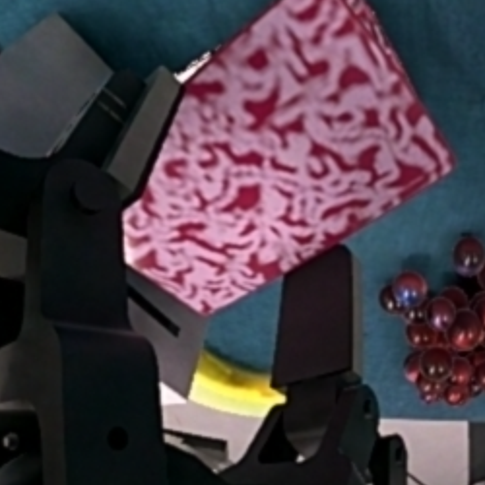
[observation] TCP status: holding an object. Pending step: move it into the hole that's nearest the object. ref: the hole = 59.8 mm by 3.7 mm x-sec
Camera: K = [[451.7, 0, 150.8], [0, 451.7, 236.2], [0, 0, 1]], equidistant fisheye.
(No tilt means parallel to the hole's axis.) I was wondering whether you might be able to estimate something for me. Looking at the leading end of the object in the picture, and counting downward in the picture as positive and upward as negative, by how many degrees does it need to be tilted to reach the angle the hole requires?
-12°

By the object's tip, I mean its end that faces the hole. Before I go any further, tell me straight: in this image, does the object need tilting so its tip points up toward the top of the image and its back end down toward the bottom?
Yes
